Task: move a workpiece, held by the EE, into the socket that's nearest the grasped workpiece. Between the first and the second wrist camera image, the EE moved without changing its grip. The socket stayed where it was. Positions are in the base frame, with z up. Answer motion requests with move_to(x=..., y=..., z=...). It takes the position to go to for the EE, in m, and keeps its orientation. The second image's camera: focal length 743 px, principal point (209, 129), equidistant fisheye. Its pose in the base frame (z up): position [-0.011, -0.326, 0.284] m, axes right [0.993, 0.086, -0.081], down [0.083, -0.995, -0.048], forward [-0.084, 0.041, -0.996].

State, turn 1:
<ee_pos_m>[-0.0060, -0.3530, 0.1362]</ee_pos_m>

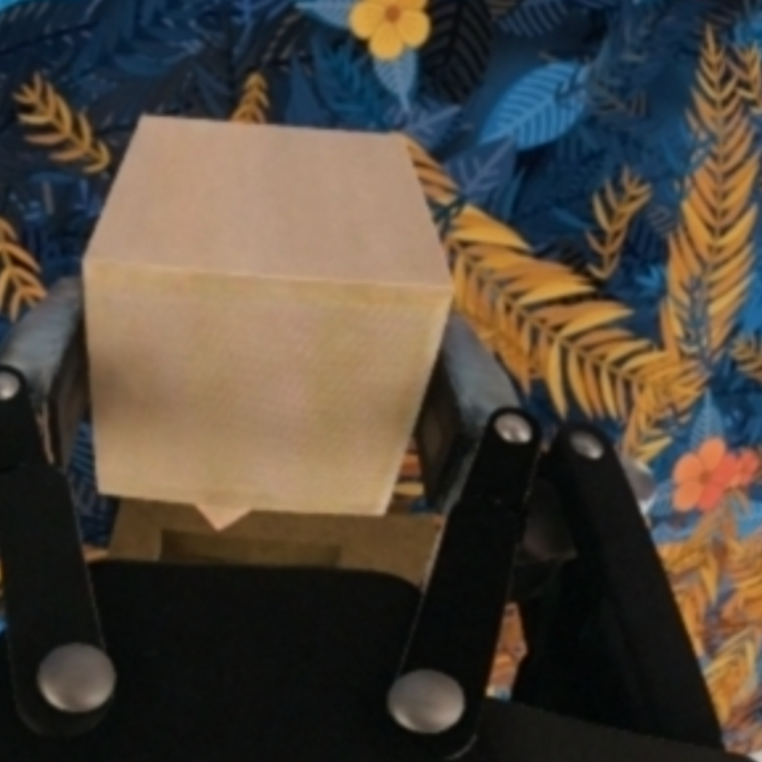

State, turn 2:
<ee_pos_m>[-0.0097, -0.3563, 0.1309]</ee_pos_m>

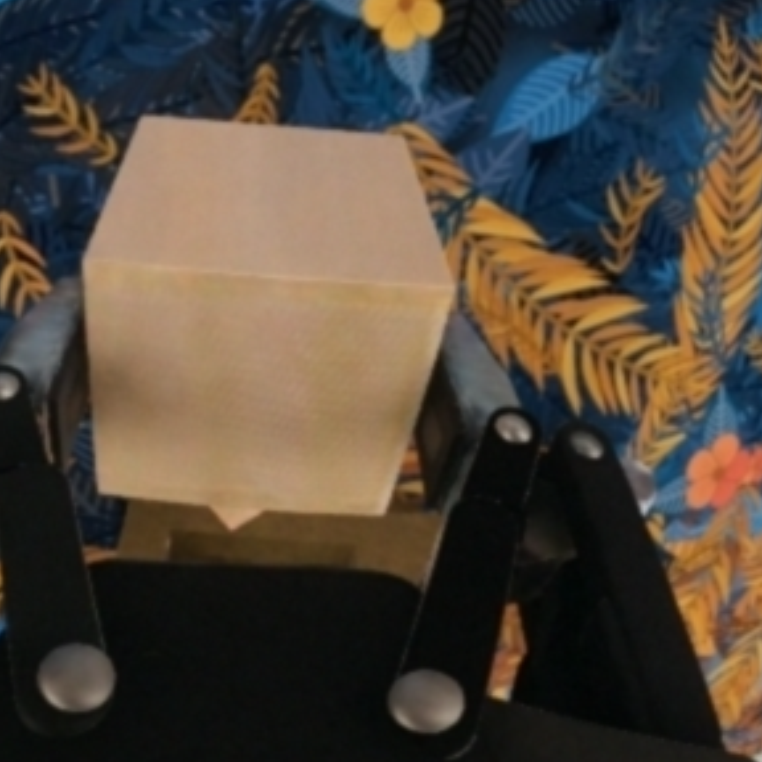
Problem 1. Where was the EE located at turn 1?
[-0.0060, -0.3530, 0.1362]
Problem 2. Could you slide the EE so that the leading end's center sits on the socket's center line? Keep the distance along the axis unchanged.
move_to(x=0.0002, y=-0.3580, z=0.1346)
